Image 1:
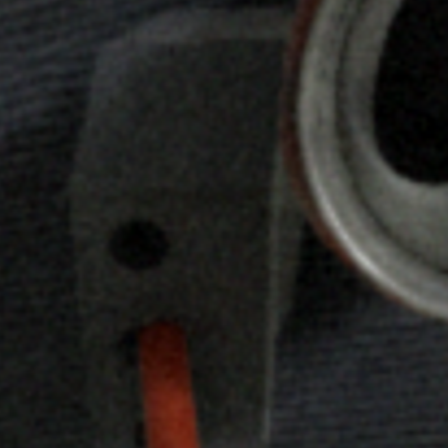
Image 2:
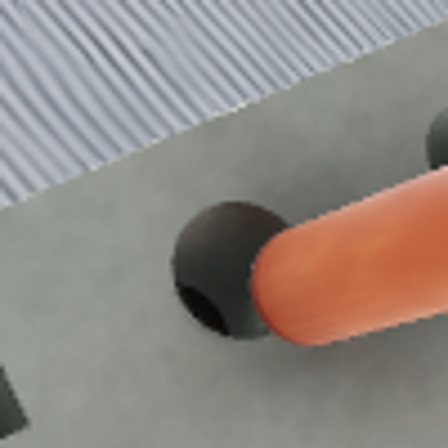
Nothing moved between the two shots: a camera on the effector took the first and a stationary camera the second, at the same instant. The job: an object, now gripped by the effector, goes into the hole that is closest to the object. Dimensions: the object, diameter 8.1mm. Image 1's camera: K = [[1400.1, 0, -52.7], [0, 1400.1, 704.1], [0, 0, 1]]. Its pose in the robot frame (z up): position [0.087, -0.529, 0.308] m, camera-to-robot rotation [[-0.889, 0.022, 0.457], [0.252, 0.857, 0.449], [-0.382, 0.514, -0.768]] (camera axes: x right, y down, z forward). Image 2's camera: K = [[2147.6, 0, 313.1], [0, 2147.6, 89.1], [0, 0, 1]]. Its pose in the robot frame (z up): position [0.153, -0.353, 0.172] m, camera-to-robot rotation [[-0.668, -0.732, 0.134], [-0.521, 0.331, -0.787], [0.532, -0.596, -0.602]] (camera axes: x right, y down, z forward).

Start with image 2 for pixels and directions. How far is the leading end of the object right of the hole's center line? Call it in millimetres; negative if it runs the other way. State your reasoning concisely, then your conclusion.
Leading end at (302, 287), hole at (241, 269)
Gap along the axis ≈ 0.7 mm
Pushed straight in, it lands at (299, 290)
Its miss has a component of 58.1 px right
Scale that way ≈ 13.91 px/mm
Offset = 58.1 / 13.91 = 4.2 mm
So: 4.2
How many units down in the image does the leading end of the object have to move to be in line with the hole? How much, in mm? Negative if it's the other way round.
-1.1
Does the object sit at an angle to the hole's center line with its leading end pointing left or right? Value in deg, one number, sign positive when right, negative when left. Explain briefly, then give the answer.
Leading end at (302, 287)
10 mm back along its center line: (360, 268)
If it were straight, that would be at (349, 245)
The difference has a component of 12.3 px right
At about 14.66 px/mm, that's 12.3 / 14.66 = 0.8 mm
Its tail end leans asin(0.8 / 10) = 5° that way, so its leading end points left
So: -5
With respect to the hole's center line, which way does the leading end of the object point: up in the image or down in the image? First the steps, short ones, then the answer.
Leading end at (302, 287)
10 mm back along its center line: (360, 268)
If it were straight, that would be at (349, 245)
The difference has a component of 20.8 px down in the image
At about 14.77 px/mm, that's 20.8 / 14.77 = 1.4 mm
Its tail end leans asin(1.4 / 10) = 8° that way, so its leading end points up in the image
So: Up
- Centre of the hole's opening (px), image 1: (145, 347)
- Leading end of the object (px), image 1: (161, 336)
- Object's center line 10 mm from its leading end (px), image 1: (165, 375)
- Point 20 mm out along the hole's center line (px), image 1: (132, 428)
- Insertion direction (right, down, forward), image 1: [0.18, -0.82, 0.54]
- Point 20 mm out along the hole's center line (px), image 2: (333, 177)
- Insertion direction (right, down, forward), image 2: [-0.31, 0.35, 0.88]
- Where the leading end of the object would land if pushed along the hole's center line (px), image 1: (162, 333)
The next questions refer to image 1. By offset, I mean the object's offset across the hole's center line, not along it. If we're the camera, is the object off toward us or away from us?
toward us
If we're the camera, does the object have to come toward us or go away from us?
away from us
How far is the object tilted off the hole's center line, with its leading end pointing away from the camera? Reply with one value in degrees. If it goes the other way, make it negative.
2
